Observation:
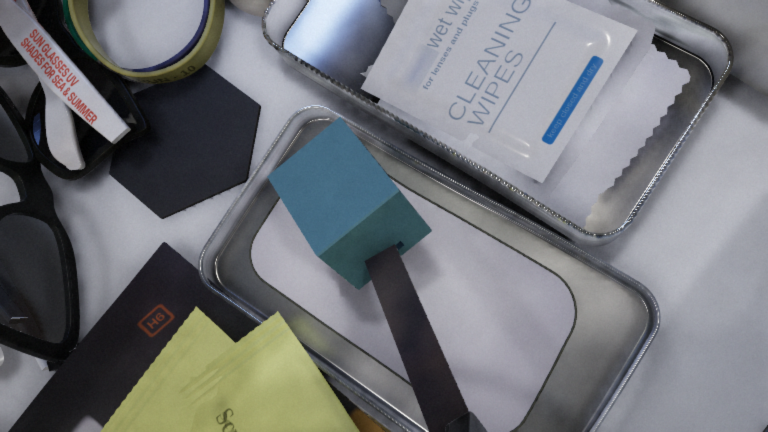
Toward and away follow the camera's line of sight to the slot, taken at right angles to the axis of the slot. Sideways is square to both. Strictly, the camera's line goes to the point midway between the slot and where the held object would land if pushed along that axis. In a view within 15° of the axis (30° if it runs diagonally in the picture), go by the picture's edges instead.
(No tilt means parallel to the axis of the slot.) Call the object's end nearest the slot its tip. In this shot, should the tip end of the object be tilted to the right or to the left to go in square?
It should be tilted to the left.
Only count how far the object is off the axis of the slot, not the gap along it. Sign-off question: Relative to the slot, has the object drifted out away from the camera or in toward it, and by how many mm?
In toward the camera, 3.4 mm
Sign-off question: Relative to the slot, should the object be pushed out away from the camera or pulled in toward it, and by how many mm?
Out away from the camera, 3.4 mm
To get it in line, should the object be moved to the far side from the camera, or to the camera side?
To the far side from the camera, 3.4 mm.
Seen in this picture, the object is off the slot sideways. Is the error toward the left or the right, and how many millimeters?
Toward the left, 1.6 mm
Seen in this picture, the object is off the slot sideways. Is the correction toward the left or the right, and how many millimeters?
Toward the right, 1.6 mm
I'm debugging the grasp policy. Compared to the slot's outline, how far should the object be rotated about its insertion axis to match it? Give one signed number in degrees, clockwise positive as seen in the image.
-7°
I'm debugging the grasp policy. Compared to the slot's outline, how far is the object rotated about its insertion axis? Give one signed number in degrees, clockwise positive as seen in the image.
7°
